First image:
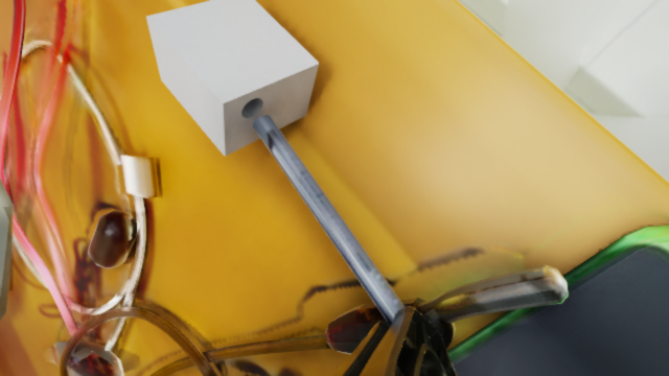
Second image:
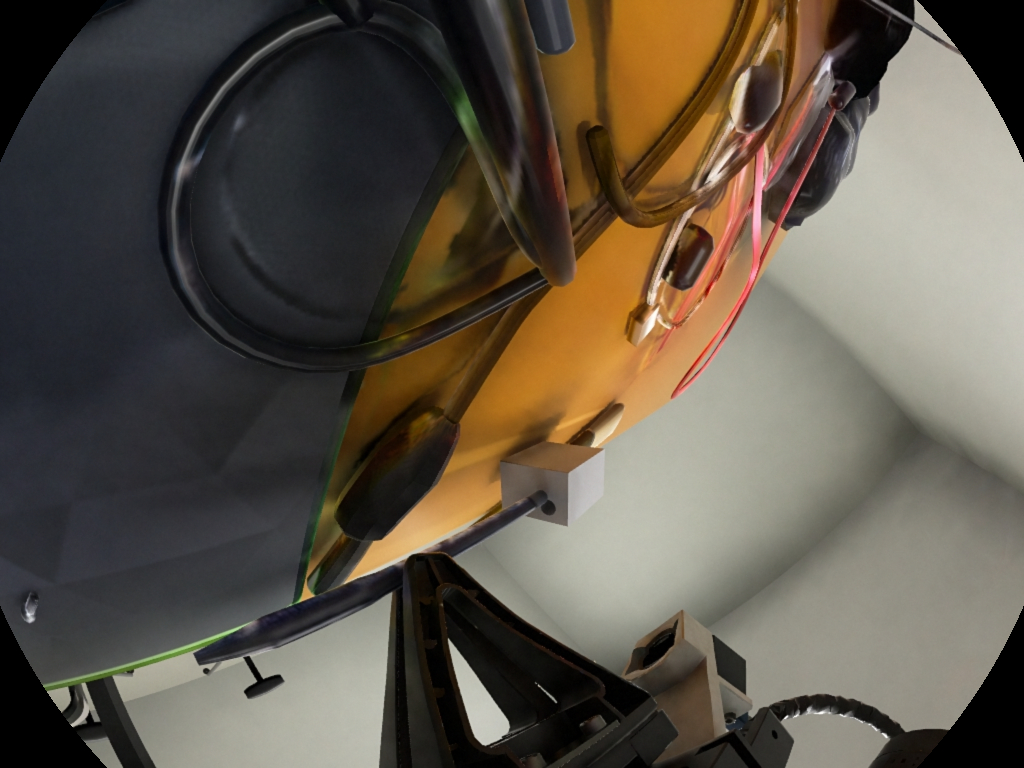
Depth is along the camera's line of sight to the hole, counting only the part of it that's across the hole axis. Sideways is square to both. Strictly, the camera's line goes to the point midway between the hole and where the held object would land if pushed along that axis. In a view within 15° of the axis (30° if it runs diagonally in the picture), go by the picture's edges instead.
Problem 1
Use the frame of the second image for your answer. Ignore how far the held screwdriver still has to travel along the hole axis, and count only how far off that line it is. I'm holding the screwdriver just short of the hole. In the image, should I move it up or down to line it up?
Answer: down
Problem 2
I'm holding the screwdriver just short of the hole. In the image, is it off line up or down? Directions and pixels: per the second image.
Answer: up
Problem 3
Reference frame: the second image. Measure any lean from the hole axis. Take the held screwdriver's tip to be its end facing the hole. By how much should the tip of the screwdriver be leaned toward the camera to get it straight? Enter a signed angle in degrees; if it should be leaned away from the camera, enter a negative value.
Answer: 7°
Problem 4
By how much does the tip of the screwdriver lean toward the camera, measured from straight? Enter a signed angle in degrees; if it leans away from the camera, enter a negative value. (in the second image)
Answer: -7°
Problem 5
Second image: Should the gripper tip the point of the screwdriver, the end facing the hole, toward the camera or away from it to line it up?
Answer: Toward the camera
